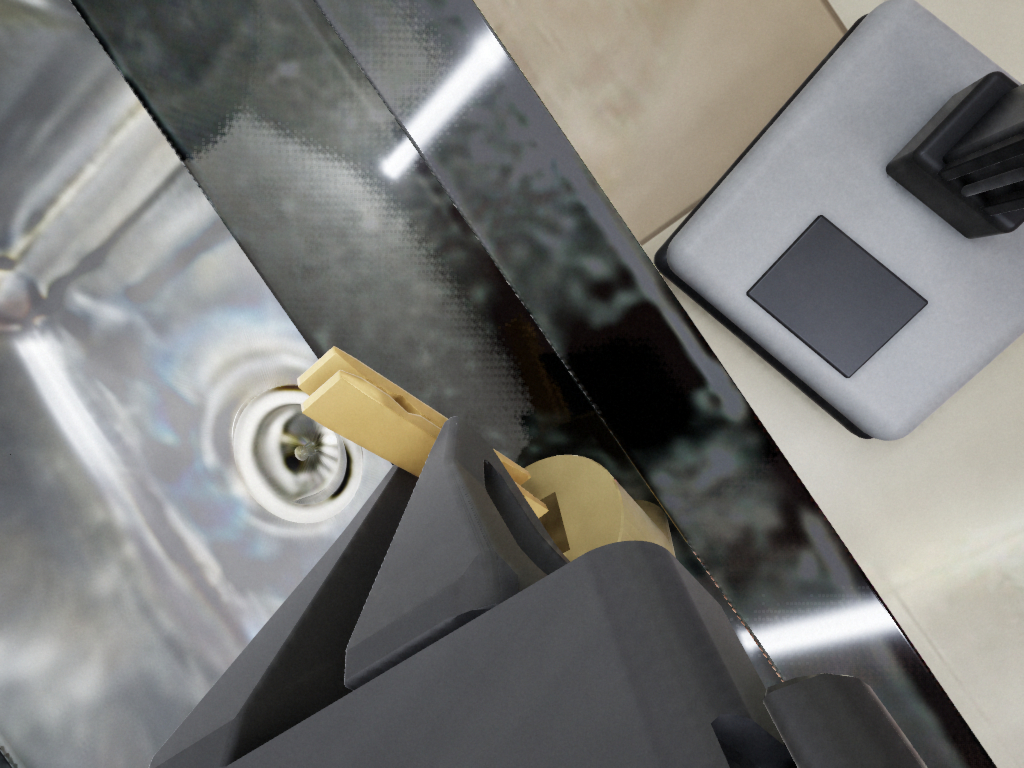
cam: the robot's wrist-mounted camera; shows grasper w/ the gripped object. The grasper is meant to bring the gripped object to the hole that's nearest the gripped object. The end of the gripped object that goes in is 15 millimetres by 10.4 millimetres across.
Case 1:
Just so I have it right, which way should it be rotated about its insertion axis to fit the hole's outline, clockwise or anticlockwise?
Clockwise
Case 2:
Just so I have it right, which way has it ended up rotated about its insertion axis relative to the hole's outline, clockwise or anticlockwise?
Anticlockwise
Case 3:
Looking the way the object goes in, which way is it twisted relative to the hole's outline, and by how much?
Counterclockwise, 8.1°
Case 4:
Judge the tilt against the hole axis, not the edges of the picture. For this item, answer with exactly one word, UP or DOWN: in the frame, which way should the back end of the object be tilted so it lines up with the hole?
UP
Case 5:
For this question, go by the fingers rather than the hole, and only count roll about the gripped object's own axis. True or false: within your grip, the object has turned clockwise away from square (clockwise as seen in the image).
False
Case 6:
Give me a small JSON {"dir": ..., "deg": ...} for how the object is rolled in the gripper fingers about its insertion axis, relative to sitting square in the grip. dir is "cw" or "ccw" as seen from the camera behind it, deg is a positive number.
{"dir": "ccw", "deg": 5.0}
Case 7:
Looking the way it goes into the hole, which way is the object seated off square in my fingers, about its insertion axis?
Counterclockwise
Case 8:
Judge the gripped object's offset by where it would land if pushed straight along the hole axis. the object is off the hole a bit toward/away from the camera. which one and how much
away, 6.7 mm
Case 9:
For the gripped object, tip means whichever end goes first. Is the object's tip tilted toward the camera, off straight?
No.
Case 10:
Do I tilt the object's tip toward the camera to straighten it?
Yes.
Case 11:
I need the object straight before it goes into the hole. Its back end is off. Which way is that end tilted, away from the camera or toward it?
Toward the camera.
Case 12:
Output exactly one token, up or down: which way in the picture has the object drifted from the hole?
up
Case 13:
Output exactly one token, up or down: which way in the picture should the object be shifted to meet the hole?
down
